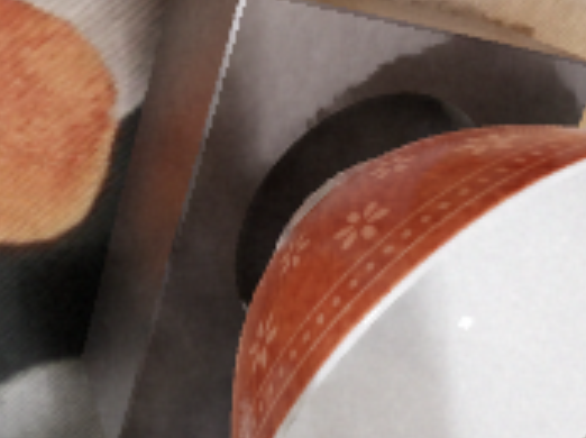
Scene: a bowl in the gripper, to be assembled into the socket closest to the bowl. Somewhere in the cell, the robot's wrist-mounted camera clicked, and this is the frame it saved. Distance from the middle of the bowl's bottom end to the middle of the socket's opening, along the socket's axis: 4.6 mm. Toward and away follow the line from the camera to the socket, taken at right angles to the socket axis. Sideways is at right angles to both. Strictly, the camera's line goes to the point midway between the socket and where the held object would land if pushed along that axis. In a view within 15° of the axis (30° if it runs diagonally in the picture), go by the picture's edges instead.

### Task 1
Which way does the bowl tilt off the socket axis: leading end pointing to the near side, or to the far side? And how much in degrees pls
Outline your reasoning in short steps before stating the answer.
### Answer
If it were straight, the bowl would be seen about 46° from end-on
It's seen about 56° from end-on
Its rear end leans 56 - 46 = 10° to the far side, so its leading end points to the near side
Final answer: Near side, 10°

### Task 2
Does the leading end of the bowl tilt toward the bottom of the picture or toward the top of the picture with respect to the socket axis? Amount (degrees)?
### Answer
Up, 2°

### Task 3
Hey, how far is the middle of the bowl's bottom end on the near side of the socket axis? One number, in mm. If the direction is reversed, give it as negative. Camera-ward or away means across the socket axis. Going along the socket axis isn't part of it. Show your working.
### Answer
Leading end at [354, 237], socket at [371, 231]
Gap along the axis ≈ 4.6 mm
Pushed straight in, it lands at [343, 227]
Its miss has a component of 22.8 px to the near side
Scale that way ≈ 2.88 px/mm
Offset = 22.8 / 2.88 = 7.9 mm
Final answer: +7.9
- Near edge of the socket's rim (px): [287, 149]
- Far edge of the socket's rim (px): [438, 296]
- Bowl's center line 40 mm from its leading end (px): [472, 362]
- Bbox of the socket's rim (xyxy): [235, 93, 491, 352]
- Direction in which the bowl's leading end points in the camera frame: [-0.46, -0.51, 0.73]
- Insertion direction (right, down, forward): [-0.39, -0.39, 0.83]
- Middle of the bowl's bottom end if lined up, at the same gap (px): [381, 241]
